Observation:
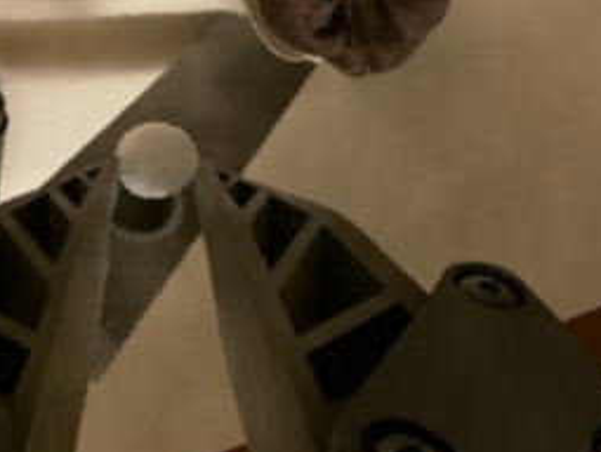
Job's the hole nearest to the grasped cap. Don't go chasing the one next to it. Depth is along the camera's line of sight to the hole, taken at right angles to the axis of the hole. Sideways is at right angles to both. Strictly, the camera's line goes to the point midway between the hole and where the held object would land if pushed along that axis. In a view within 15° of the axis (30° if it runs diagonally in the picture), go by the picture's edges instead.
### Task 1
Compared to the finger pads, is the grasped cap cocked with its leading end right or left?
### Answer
left
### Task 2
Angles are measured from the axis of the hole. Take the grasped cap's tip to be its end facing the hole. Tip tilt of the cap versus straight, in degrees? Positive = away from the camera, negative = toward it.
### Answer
+34°
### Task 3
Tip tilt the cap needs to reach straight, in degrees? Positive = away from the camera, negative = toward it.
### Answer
-34°
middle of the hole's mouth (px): (135, 195)
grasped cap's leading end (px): (150, 160)
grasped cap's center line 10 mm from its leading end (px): (162, 158)
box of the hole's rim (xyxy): [95, 162, 174, 233]
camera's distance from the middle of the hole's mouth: 13.4 cm
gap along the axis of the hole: 12.6 mm
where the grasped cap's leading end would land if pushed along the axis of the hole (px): (134, 193)
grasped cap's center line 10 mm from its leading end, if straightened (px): (165, 130)
